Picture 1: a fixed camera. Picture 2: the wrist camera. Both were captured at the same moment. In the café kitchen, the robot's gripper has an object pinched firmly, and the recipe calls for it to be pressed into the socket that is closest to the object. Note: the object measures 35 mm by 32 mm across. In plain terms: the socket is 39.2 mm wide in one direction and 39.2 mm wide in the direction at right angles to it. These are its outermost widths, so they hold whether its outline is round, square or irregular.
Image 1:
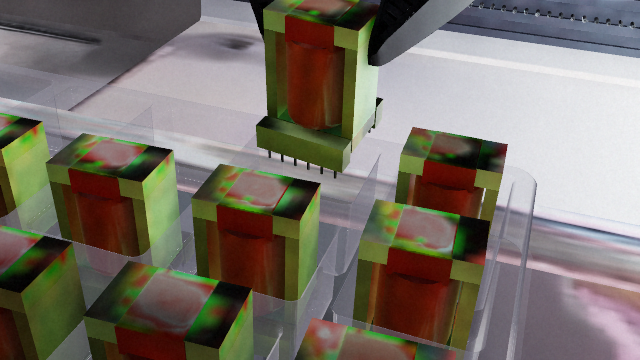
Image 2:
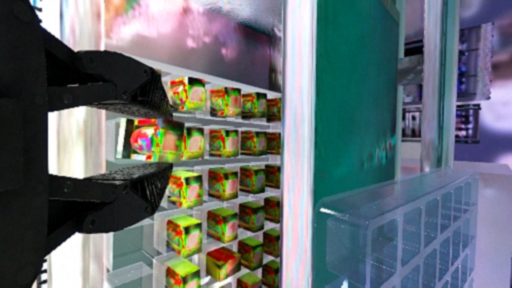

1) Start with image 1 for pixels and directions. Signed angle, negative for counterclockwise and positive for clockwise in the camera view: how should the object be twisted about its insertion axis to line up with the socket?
-6°
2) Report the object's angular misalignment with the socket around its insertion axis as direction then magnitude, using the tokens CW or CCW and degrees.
CW 6
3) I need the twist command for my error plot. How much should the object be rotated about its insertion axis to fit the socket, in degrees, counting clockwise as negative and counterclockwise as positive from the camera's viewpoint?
6°
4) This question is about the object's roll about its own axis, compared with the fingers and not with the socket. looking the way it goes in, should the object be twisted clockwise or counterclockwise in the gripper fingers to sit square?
counterclockwise
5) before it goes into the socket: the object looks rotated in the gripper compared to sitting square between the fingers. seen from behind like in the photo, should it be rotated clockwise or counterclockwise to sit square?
counterclockwise
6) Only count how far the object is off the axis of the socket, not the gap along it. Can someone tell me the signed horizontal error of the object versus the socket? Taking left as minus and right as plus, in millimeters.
+2.0 mm
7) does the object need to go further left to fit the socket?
yes
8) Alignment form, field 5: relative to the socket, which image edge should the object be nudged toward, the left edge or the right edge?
Left edge
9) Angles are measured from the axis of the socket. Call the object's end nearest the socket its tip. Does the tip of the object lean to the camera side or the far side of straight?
It leans to the far side, by 6°.
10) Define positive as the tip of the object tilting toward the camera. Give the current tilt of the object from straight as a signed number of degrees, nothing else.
-6
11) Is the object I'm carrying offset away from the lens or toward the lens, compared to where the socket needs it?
It's offset away from the lens.
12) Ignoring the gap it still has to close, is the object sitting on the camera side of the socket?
No
